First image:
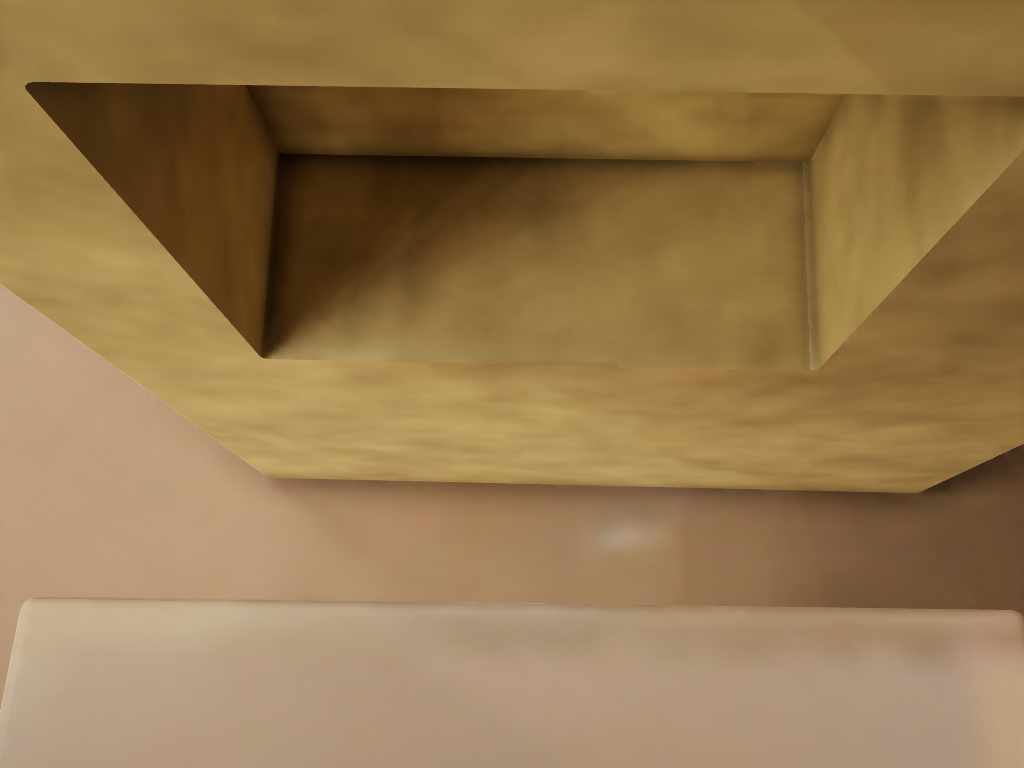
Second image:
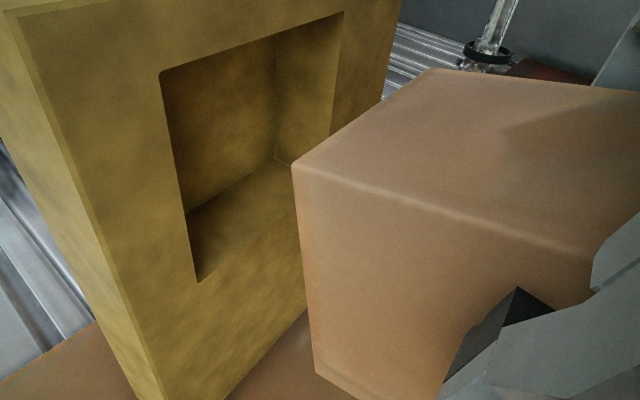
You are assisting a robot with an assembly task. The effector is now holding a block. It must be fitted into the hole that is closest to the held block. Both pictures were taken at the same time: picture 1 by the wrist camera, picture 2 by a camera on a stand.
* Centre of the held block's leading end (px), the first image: x=522, y=692
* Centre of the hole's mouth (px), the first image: x=538, y=269
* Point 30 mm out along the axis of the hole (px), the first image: x=530, y=630
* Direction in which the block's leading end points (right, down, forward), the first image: [0.02, -0.91, 0.42]
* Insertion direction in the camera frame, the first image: [0.03, -0.97, 0.24]
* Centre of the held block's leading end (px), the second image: x=372, y=215
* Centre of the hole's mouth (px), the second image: x=270, y=148
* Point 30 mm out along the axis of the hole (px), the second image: x=360, y=194
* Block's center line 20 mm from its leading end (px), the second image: x=450, y=242
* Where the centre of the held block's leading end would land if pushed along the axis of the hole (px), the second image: x=269, y=160
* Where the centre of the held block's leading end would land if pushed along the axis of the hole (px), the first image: x=531, y=284
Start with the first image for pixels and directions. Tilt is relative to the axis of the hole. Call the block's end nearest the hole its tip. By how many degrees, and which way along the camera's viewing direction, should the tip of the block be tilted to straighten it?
11.1° toward the camera
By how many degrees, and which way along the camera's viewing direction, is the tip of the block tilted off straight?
11.1° away from the camera
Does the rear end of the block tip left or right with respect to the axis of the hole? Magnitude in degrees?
0.7° right
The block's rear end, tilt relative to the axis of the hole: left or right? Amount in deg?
0.7° right
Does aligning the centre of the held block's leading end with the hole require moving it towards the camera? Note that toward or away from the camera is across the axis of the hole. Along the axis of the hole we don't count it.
Yes
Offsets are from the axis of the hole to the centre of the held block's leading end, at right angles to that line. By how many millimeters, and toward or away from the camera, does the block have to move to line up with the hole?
4 mm toward the camera.
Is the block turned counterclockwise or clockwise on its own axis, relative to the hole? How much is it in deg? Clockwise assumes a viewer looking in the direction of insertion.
0.4° clockwise
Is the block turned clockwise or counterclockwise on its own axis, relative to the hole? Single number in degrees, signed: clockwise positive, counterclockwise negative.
0.4
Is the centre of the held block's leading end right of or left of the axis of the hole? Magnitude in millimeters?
1 mm left
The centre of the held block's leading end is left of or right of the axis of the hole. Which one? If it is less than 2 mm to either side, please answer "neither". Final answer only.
neither
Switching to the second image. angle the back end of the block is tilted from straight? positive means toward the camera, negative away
+7.0°
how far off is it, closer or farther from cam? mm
farther, 2 mm
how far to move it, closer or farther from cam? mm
closer, 2 mm
